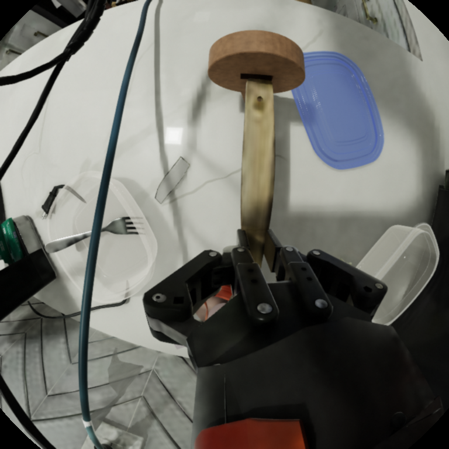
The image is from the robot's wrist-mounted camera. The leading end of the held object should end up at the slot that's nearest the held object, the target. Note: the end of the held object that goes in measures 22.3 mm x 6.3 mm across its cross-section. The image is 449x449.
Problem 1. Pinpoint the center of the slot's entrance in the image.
(256, 77)
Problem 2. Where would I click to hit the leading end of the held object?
(259, 80)
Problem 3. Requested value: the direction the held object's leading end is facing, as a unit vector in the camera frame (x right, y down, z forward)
[0.06, -0.97, -0.25]
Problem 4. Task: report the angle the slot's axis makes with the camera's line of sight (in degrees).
62.6°
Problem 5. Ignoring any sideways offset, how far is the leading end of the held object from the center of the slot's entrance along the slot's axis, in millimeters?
2.1 mm
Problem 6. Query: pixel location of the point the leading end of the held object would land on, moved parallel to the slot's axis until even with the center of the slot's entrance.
(259, 78)
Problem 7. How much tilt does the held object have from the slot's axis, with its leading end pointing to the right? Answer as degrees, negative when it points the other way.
+1.3
